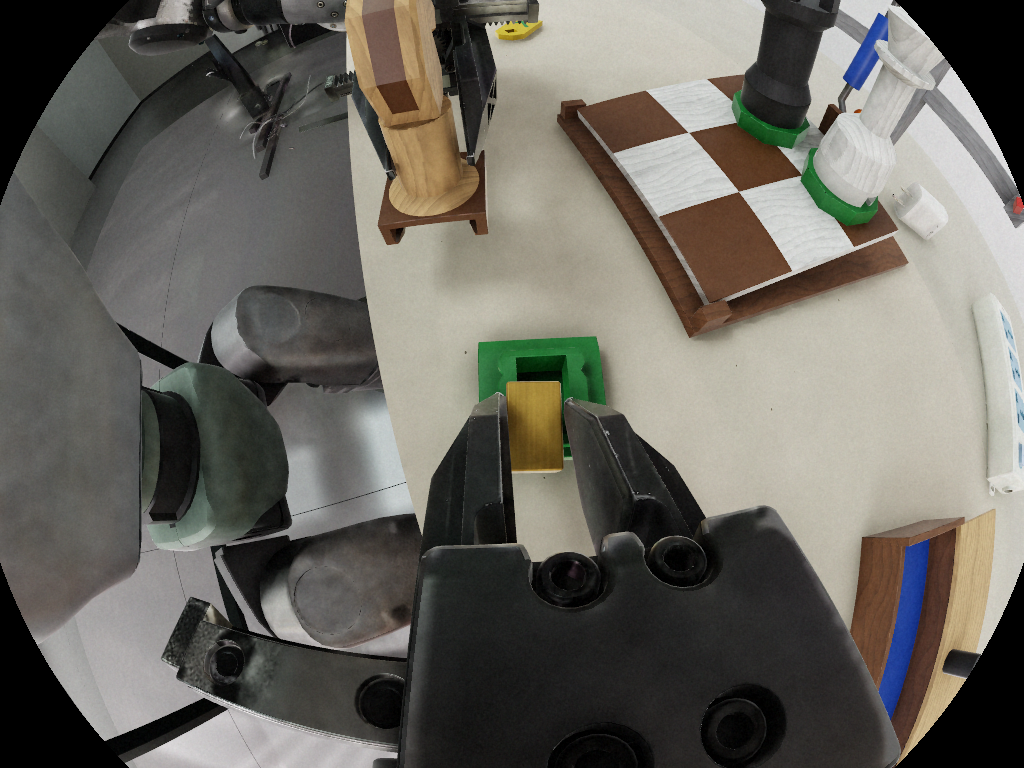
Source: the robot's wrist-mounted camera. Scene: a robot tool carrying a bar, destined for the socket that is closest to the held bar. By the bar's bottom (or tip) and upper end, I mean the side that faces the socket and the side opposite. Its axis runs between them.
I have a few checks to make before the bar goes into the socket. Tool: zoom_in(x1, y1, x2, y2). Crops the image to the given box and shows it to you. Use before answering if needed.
zoom_in(390, 270, 690, 570)
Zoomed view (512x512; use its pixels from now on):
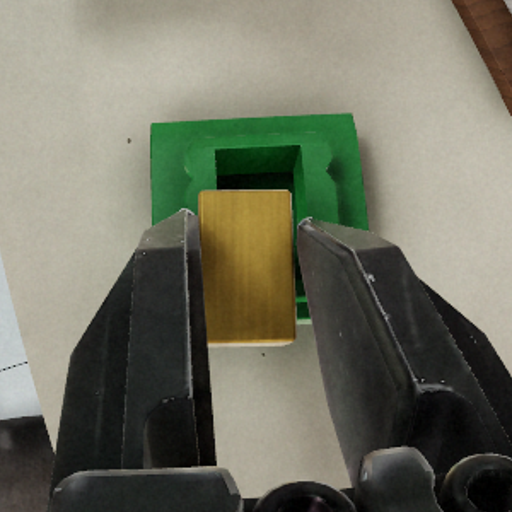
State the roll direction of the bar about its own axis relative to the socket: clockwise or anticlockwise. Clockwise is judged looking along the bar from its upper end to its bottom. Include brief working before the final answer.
Across its bottom, its midline runs from (199, 277) to (285, 276)
Matched to the socket, that would run from (199, 279) to (285, 274)
So it's rolled about 2° clockwise
=> clockwise
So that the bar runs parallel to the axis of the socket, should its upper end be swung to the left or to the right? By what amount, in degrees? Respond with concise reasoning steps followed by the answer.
Bottom at (242, 277)
10 mm back along its center line: (245, 268)
If it were straight, that would be at (243, 267)
The difference has a component of 1.7 px to the right
At about 5.84 px/mm, that's 1.7 / 5.84 = 0.3 mm
Its upper end leans asin(0.3 / 10) = 2° that way, so its bottom points to the left
=> left, 2 deg
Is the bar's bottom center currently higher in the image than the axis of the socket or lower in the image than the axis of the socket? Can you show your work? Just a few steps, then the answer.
Bottom at (242, 277), socket at (262, 212)
Gap along the axis ≈ 1.9 mm
Pushed straight in, it lands at (242, 278)
Its miss has a component of 65.7 px toward the bottom of the picture
Scale that way ≈ 5.1 px/mm
Offset = 65.7 / 5.1 = 12.9 mm
=> lower
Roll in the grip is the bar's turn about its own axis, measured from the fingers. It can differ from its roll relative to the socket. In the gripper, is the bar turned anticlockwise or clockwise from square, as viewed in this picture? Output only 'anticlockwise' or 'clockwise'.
clockwise
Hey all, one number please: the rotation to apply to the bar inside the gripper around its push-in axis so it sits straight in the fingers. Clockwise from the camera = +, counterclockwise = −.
-3°
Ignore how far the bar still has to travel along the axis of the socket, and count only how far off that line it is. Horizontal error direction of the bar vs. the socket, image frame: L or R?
L
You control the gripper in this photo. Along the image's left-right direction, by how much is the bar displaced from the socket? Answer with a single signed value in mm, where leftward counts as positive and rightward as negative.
+4.2 mm
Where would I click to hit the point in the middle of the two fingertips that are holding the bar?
(243, 239)
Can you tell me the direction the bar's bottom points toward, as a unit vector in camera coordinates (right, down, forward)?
[0.00, 0.27, 0.96]
